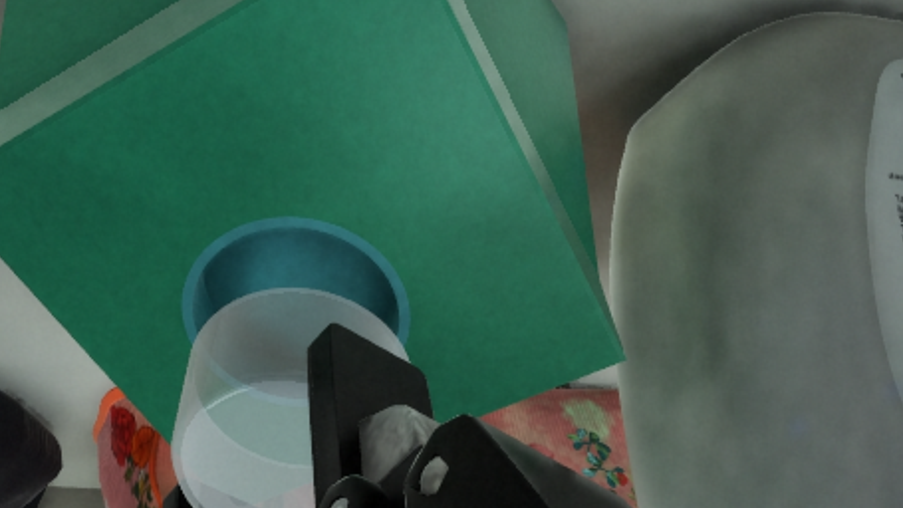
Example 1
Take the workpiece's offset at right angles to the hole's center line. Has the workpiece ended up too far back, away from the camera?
No
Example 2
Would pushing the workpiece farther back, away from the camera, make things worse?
No
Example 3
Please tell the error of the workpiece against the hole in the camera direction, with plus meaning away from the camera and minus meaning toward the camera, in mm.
-5 mm
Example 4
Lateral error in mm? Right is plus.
3 mm
